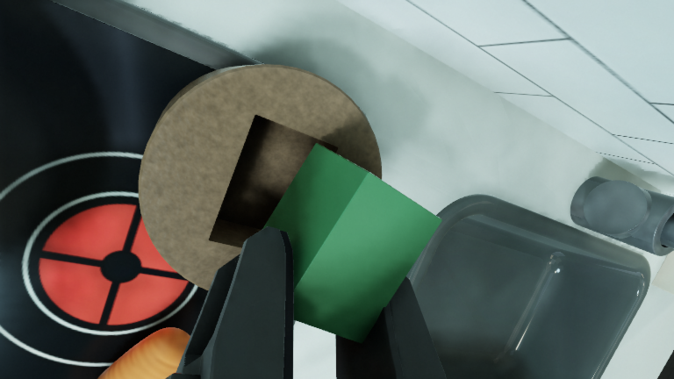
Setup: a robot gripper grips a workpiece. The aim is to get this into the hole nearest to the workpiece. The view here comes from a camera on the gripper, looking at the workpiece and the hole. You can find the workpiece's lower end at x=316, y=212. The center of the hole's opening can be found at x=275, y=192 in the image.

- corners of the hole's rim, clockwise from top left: x=255, y=114, x=338, y=147, x=292, y=259, x=208, y=240
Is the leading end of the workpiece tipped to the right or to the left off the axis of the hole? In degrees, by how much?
0 degrees
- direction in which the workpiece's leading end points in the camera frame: [-0.37, -0.29, 0.88]
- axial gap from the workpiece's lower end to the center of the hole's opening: 2 mm
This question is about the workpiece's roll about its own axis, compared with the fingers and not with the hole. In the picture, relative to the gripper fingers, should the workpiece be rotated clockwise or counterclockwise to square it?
It should be rotated counterclockwise.
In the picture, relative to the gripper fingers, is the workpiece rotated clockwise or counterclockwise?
It's rotated clockwise.
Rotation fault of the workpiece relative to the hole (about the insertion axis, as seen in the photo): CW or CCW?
CW
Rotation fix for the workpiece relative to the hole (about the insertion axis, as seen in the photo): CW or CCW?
CCW
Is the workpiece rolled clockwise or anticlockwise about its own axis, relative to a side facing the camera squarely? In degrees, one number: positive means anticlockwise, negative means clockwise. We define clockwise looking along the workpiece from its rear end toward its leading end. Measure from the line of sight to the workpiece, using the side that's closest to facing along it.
17
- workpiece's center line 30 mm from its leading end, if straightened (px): x=354, y=252
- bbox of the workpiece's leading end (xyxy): [251, 142, 376, 274]
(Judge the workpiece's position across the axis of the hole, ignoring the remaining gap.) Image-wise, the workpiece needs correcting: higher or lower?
Higher
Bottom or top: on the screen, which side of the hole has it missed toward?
bottom
